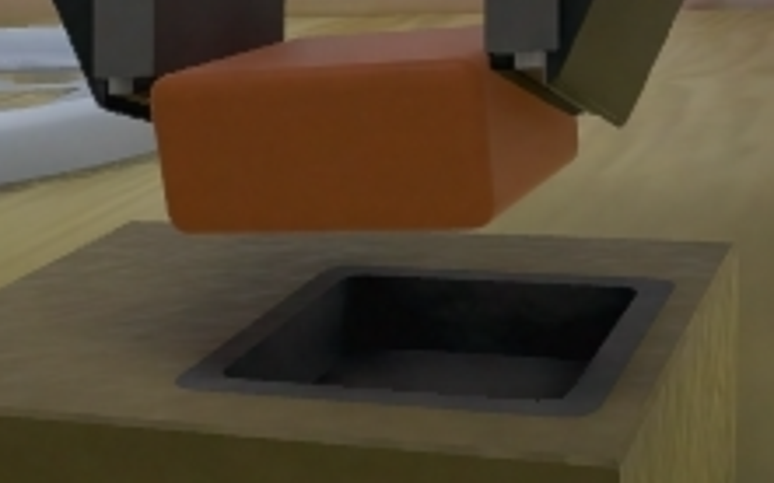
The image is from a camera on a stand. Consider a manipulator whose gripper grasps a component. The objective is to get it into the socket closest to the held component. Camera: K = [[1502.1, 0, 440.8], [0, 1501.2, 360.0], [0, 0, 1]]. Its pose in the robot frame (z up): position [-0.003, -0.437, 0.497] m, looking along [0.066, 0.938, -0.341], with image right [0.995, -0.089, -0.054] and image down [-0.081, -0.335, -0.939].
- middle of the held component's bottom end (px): (386, 199)
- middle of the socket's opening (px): (441, 329)
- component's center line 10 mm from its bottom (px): (374, 94)
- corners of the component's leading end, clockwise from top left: (164, 240), (307, 172), (583, 163), (489, 235)
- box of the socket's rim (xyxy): [213, 273, 642, 402]
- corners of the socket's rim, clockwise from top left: (213, 377), (348, 273), (642, 287), (563, 402)
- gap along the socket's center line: 14.0 mm
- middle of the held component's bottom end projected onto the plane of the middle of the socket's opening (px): (395, 338)
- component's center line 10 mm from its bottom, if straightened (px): (378, 95)
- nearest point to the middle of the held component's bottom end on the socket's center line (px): (433, 192)
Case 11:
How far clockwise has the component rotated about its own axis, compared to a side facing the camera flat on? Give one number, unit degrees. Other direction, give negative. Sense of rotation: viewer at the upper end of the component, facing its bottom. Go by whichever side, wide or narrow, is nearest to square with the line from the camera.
23.0
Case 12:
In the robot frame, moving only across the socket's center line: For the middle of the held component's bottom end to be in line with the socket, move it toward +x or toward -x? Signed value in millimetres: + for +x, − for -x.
4.7
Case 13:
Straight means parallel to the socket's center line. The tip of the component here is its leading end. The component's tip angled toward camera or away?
toward
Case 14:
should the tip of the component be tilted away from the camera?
yes
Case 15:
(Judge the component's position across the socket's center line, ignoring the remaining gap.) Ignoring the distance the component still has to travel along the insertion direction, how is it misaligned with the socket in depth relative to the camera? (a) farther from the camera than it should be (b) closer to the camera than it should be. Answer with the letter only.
b
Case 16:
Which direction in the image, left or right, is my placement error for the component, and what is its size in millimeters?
Left, 4.6 mm
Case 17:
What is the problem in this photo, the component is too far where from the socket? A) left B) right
A
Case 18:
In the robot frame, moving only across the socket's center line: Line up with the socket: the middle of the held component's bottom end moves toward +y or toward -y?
+y
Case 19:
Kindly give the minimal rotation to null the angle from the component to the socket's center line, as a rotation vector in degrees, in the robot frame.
[3, 2, 0]
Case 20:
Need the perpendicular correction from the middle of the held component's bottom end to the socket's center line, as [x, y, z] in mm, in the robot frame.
[4.7, 1.6, 0.0]
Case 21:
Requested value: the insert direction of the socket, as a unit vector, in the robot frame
[0.00, 0.00, -1.00]
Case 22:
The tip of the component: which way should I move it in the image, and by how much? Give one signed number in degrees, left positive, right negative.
2.3°
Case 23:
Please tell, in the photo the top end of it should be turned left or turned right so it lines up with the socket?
right
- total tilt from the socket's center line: 3.6°
